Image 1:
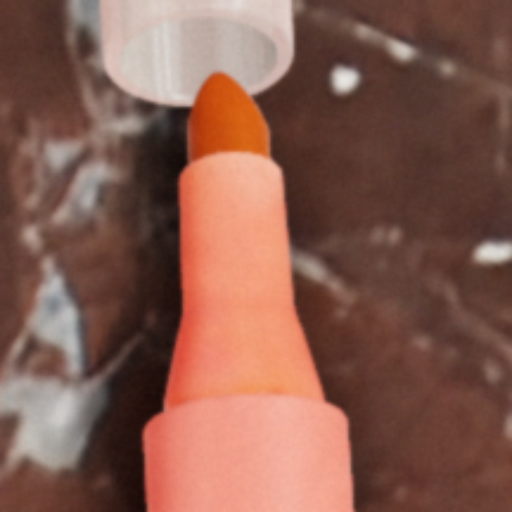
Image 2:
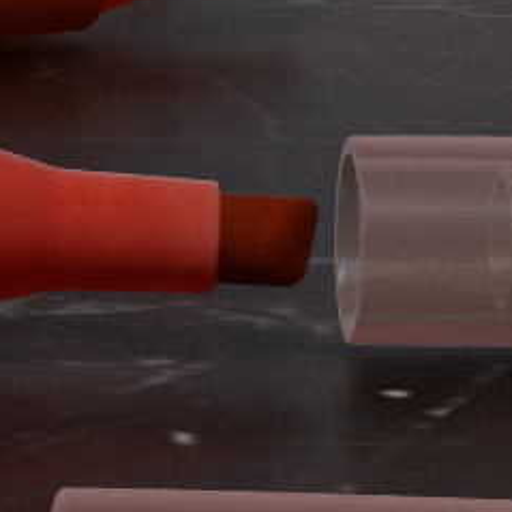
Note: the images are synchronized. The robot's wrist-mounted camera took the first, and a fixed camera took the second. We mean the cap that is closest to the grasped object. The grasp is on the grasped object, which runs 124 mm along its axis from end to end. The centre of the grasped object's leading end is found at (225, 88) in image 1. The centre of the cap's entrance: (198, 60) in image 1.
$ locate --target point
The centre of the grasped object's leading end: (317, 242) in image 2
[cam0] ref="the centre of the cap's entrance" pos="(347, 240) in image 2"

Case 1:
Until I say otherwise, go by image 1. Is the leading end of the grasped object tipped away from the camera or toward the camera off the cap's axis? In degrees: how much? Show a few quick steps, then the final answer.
Leading end at (225, 88)
30 mm back along its center line: (248, 477)
If it were straight, that would be at (248, 482)
The difference has a component of 4.7 px toward the camera
At about 3.11 px/mm, that's 4.7 / 3.11 = 1.5 mm
Its tail end leans asin(1.5 / 30) = 3° that way, so its leading end points away from the camera
So: Away, 3°
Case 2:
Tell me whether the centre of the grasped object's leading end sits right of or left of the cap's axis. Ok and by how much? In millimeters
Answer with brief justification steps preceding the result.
Leading end at (225, 88), cap at (198, 60)
Gap along the axis ≈ 2.4 mm
Pushed straight in, it lands at (223, 57)
Its miss has a component of 25.0 px right
Scale that way ≈ 13.33 px/mm
Offset = 25.0 / 13.33 = 1.9 mm
So: Right, 1.9 mm
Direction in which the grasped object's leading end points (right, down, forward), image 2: [0.98, 0.05, 0.21]
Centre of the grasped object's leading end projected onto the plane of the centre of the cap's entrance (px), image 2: (351, 242)
